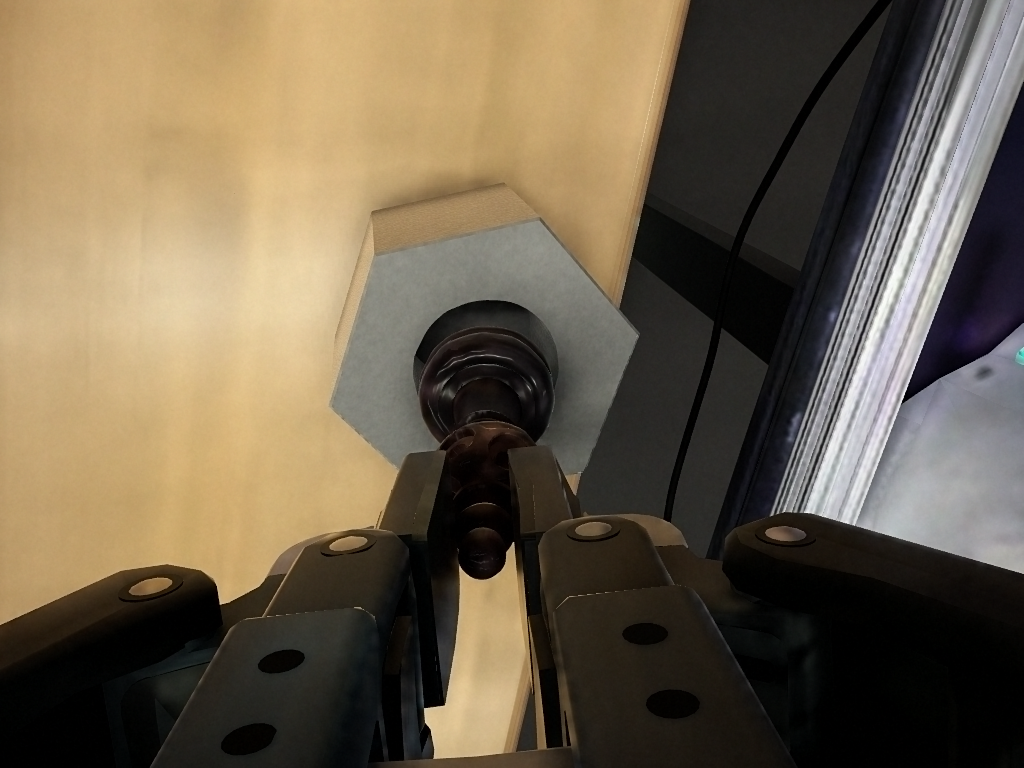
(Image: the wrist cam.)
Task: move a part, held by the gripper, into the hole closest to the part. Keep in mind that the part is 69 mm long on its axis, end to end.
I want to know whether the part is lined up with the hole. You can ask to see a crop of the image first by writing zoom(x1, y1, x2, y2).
zoom(340, 220, 810, 690)
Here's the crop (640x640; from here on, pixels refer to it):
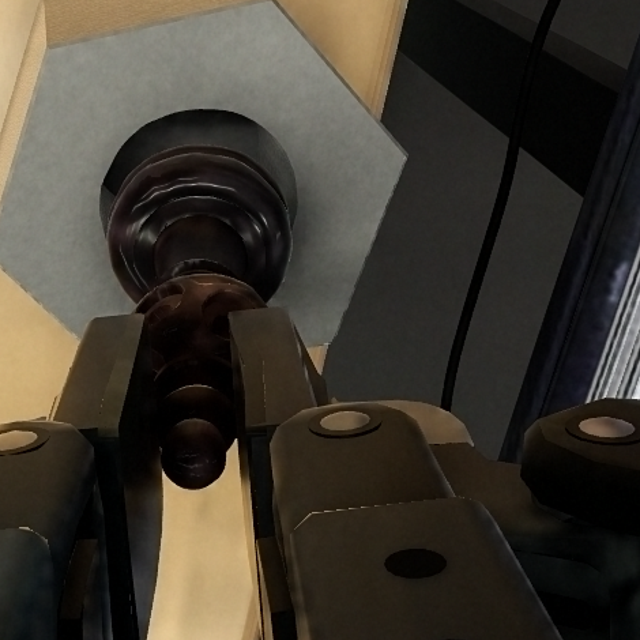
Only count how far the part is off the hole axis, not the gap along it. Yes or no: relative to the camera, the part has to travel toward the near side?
Yes
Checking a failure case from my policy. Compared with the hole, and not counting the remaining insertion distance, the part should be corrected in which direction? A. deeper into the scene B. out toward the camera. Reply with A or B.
B
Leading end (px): (199, 226)
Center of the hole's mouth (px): (199, 204)
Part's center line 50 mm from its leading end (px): (197, 383)
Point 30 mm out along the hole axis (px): (228, 278)
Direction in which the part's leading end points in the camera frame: [-0.02, -0.37, 0.93]
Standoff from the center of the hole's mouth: 3.3 mm
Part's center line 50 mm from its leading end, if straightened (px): (254, 373)
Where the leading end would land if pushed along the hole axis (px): (197, 219)
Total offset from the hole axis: 2.4 mm
